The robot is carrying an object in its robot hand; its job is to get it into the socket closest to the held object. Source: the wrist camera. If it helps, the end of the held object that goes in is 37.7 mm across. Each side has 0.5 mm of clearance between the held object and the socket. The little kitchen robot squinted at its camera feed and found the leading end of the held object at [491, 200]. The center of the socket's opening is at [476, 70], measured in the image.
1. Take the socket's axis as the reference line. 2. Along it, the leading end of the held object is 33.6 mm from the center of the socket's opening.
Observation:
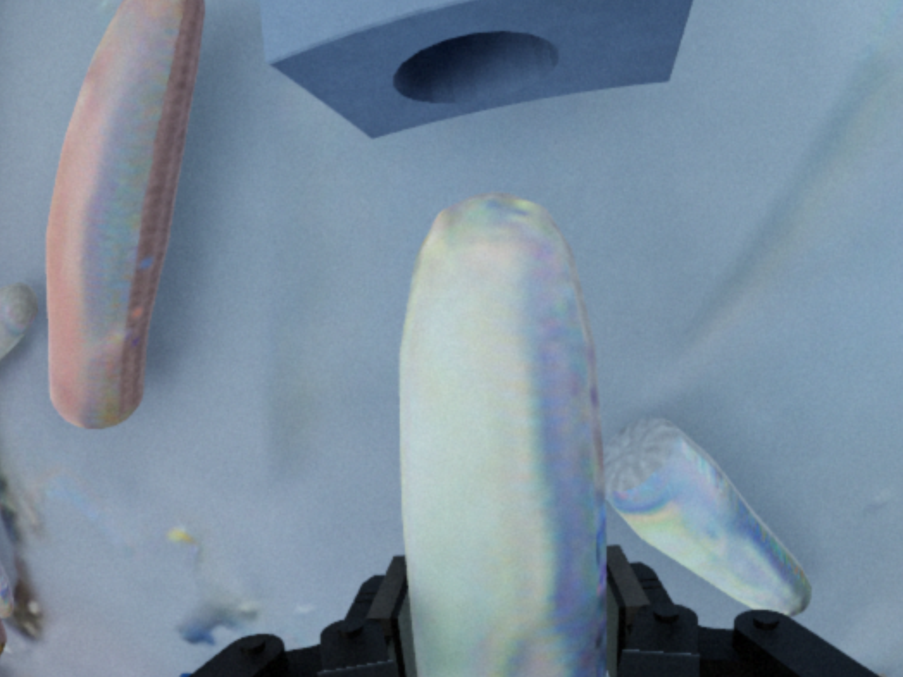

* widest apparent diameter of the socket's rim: 168 px
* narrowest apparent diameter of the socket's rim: 67 px
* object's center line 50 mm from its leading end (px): [502, 418]
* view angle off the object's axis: 71 degrees
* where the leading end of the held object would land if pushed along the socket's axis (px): [467, 71]

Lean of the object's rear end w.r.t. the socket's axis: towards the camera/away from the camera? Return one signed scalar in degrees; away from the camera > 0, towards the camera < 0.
-6

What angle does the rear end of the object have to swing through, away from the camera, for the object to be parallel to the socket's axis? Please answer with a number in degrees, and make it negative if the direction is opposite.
6

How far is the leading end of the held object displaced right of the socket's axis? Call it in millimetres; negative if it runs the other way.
-2.1

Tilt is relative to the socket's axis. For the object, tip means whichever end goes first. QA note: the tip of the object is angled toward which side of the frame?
Right

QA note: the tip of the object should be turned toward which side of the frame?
Left

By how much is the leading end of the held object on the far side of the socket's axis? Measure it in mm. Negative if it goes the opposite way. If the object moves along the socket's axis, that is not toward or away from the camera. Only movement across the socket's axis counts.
-0.5
